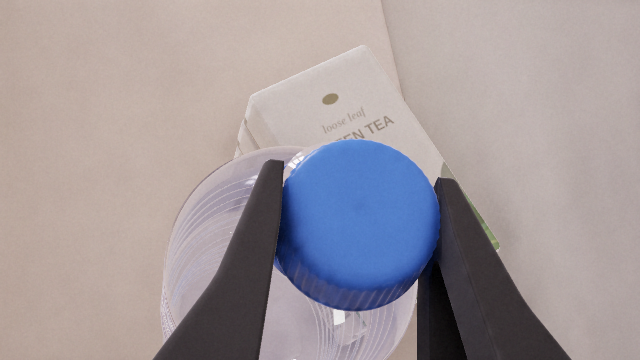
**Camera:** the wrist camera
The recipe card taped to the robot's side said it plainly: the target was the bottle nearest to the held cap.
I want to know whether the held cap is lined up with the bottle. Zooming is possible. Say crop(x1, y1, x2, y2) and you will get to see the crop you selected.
crop(200, 20, 540, 360)
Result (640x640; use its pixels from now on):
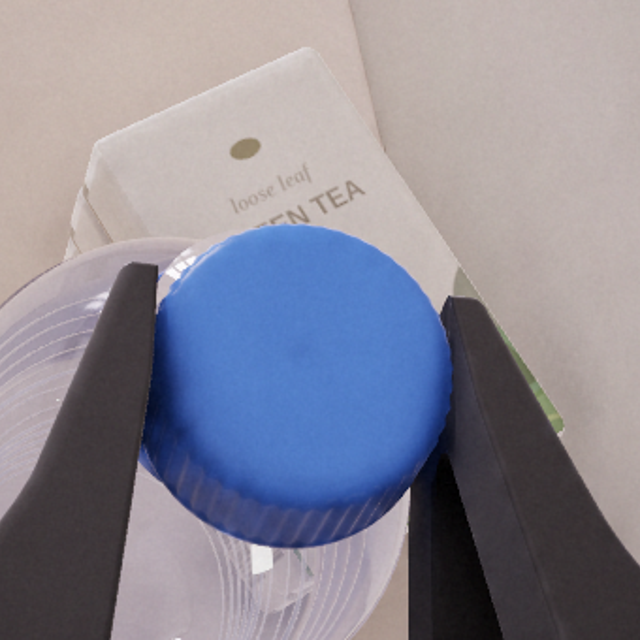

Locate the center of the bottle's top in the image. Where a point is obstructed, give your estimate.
(264,338)

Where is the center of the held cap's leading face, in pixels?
(283,404)

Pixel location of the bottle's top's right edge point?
(381,347)

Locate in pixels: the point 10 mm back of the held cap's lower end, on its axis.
(299,367)

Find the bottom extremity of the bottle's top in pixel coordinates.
(266,457)

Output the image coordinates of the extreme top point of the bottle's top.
(263,227)

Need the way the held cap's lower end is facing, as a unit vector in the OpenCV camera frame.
[-0.12, 0.41, 0.91]

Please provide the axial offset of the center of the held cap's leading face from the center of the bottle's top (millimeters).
5.8 mm

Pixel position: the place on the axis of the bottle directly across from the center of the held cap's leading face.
(277,319)

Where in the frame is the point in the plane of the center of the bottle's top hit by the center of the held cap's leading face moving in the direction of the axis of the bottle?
(269,420)

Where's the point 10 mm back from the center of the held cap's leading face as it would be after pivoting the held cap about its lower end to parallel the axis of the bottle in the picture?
(309,373)

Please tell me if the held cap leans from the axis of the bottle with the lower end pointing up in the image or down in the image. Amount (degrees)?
Down, 3°

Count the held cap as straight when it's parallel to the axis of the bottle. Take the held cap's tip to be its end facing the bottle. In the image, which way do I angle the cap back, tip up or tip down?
Tip up

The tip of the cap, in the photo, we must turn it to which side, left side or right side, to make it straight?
left

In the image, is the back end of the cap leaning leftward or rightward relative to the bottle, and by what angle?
Leftward, 5°

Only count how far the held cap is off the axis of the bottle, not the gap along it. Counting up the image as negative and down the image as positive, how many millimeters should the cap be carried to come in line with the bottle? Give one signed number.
-9.0 mm

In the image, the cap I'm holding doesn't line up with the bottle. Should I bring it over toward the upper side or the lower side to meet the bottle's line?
upper
